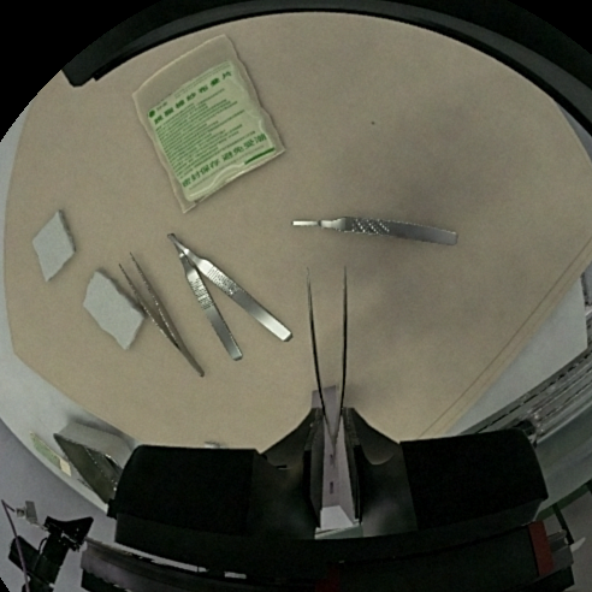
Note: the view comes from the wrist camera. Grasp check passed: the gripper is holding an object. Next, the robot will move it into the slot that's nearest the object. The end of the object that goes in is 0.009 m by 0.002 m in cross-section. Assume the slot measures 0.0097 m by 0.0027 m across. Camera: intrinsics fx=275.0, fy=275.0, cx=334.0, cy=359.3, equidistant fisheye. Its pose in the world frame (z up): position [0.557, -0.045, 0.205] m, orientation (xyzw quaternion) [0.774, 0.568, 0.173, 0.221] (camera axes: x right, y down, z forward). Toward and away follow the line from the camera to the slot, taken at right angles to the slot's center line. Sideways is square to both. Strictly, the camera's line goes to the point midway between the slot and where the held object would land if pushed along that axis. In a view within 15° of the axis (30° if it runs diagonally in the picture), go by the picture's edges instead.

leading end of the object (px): [334, 465]
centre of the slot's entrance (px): [331, 459]
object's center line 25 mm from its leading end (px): [333, 447]
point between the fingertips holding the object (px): [332, 404]
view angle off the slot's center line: 40°
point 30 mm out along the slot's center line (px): [316, 433]
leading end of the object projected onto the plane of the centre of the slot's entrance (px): [335, 466]
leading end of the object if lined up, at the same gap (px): [330, 458]

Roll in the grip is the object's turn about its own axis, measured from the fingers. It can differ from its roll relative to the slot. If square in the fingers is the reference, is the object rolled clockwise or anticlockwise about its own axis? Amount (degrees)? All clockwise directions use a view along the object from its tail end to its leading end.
Unclear from this view: somewhere between 13° clockwise and 17° anticlockwise. A closer look or another angle would help.

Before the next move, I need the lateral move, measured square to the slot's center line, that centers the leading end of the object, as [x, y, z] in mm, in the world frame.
[0.0, -2.9, -6.8]

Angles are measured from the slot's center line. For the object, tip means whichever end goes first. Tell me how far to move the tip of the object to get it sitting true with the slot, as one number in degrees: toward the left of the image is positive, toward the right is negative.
-11°

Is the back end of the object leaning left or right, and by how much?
Right, 11°

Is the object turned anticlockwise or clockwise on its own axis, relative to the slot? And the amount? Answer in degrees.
Hard to tell from this view: probably between 5° clockwise and 25° anticlockwise. A closer look or another angle would help.

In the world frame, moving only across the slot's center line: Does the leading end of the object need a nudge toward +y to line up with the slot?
no

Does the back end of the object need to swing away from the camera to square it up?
Yes

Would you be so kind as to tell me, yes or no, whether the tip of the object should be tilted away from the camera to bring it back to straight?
No

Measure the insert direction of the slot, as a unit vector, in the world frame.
[1.00, 0.00, 0.00]

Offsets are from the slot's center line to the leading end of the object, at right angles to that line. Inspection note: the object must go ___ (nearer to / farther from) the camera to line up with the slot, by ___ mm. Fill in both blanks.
Farther from, 7.4 mm

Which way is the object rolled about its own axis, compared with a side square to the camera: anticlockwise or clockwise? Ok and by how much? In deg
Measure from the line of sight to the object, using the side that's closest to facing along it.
Unclear from this view: somewhere between 14° clockwise and 16° anticlockwise. A closer look or another angle would help.
